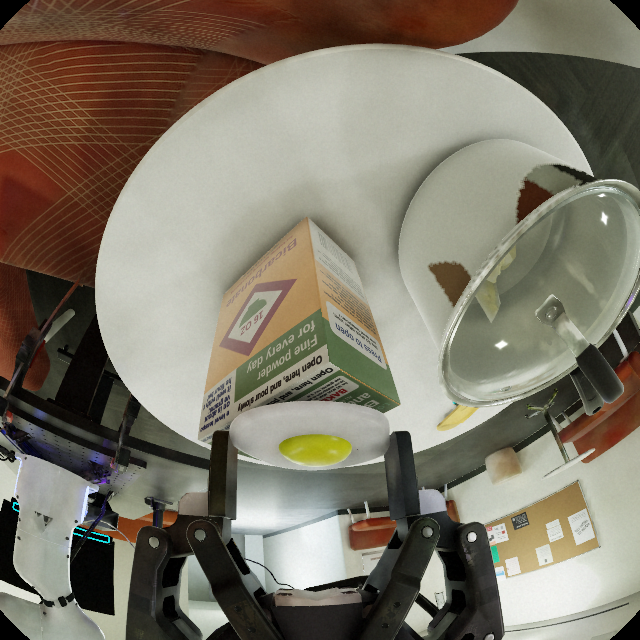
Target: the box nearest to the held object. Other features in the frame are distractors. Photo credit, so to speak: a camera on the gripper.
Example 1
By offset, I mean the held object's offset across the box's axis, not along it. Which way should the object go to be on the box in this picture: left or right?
left
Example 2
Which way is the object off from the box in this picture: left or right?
right
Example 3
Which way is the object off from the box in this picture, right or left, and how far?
Right, 10.2 mm
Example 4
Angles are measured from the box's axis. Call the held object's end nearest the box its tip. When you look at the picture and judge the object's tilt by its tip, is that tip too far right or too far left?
The tip is too far right.
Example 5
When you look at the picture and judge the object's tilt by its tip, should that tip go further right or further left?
The tip should go further left.
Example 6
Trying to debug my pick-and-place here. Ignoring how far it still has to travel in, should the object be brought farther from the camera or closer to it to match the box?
Farther
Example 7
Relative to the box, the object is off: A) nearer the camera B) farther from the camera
A
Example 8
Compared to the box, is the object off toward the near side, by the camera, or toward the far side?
Toward the near side, 4.9 mm.
